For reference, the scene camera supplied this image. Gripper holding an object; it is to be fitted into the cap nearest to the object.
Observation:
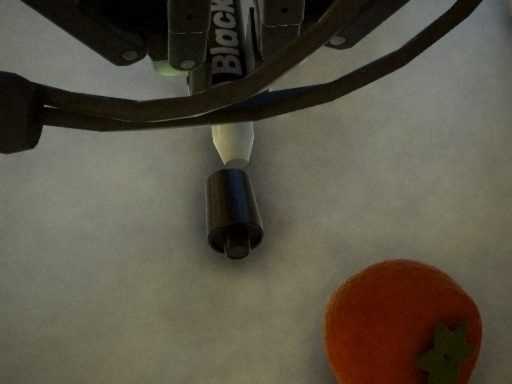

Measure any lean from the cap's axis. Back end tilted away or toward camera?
toward
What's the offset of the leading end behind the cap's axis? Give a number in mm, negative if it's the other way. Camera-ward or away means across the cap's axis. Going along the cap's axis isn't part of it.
-1.5
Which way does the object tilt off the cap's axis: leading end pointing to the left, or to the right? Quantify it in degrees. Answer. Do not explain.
left, 1.6 degrees
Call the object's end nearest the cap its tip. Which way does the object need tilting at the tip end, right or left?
Right
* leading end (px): (236, 163)
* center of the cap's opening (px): (227, 182)
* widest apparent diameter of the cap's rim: 43 px
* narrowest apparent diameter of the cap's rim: 26 px
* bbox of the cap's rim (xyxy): [206, 168, 248, 195]
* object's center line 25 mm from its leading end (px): (229, 101)
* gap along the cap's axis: 6.1 mm
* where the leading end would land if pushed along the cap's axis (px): (238, 177)
